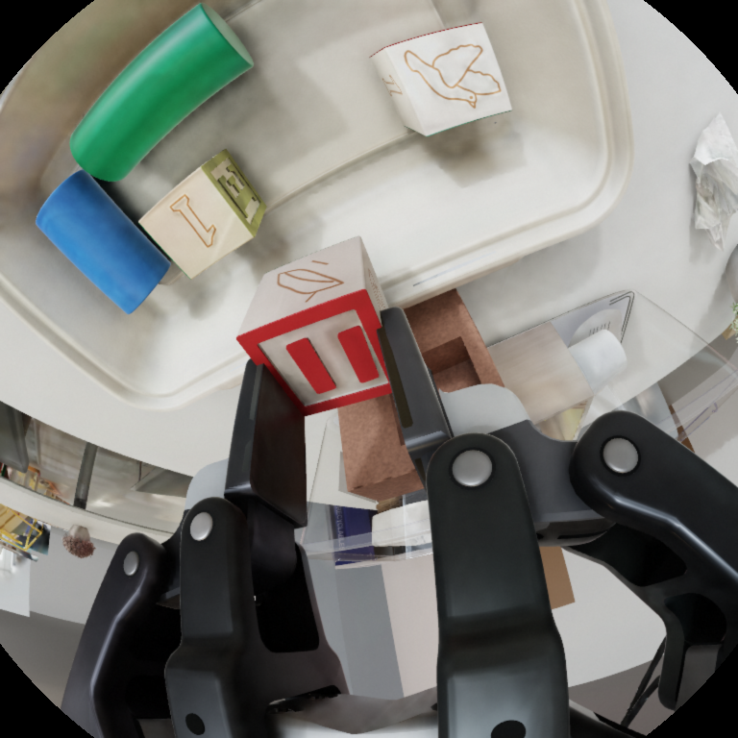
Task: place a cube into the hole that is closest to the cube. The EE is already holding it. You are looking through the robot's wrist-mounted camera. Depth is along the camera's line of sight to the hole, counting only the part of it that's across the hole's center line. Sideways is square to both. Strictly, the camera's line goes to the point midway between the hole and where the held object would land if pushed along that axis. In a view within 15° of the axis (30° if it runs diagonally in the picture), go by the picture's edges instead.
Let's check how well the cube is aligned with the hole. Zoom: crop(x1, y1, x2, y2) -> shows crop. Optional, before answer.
crop(250, 120, 650, 520)
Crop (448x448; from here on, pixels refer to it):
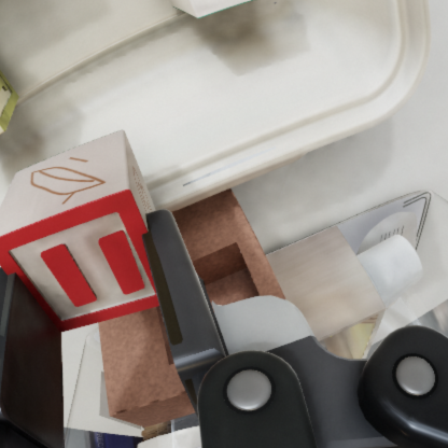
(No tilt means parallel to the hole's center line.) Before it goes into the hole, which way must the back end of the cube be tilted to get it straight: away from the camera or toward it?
The back end must be tilted 6° toward the camera.
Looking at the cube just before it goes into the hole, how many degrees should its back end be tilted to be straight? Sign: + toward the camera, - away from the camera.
+6°
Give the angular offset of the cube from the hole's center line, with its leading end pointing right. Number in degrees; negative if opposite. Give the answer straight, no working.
-12
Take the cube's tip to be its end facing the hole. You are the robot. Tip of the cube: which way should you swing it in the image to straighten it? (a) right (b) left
a
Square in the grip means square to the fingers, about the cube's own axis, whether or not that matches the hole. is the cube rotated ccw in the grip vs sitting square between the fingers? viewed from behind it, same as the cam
no
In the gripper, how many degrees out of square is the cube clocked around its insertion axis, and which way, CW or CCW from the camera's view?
5° CW
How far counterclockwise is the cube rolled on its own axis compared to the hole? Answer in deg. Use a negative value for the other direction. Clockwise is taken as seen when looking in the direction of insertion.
-1
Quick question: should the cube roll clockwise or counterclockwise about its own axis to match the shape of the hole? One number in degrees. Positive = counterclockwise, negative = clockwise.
1
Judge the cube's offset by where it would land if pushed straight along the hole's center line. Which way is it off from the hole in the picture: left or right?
Left
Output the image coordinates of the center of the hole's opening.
(205, 300)
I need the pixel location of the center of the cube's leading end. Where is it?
(111, 274)
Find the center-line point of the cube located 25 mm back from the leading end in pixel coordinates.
(69, 195)
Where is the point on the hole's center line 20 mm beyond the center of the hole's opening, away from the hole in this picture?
(184, 270)
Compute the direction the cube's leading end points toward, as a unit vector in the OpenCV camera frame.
[0.33, 0.67, 0.67]
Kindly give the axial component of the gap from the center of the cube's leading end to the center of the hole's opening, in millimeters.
37.6 mm
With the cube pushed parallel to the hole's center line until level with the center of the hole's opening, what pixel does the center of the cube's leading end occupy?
(169, 329)
